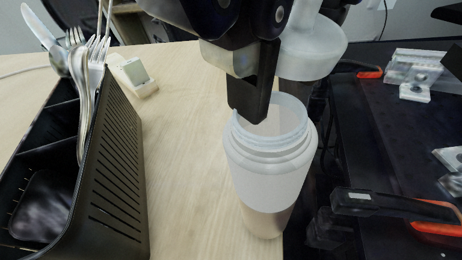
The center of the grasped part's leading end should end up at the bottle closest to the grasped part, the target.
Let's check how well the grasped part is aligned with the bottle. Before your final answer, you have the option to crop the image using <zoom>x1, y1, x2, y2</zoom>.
<zoom>170, 0, 370, 200</zoom>
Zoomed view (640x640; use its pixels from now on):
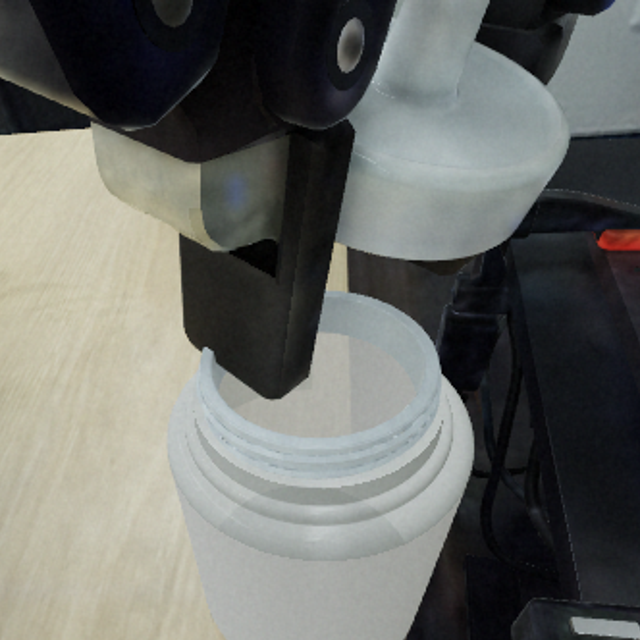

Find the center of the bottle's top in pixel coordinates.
[314, 357]

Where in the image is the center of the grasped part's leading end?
[379, 164]

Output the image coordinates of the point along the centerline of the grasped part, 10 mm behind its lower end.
[410, 89]

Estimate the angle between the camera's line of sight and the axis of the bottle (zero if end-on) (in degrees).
49

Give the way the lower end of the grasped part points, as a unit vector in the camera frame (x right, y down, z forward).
[-0.10, 0.55, 0.83]

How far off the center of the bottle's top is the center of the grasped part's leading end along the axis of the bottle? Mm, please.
19.2 mm

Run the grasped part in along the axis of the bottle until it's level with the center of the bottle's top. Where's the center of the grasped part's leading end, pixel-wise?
[366, 281]

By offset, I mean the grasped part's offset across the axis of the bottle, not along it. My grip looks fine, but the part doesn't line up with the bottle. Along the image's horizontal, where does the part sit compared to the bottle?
To the right of it.

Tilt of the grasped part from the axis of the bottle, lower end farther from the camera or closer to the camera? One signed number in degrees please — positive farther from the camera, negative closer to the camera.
+7

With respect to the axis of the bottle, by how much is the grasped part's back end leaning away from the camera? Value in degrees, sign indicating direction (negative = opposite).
-7

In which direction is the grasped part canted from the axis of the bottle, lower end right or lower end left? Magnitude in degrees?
15° left

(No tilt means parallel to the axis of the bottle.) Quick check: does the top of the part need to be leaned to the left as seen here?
Yes.

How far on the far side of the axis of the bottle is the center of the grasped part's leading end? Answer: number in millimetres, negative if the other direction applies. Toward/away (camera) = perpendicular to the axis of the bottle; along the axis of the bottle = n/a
+19.2

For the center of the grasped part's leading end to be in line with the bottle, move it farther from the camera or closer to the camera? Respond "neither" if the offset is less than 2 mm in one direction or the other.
closer
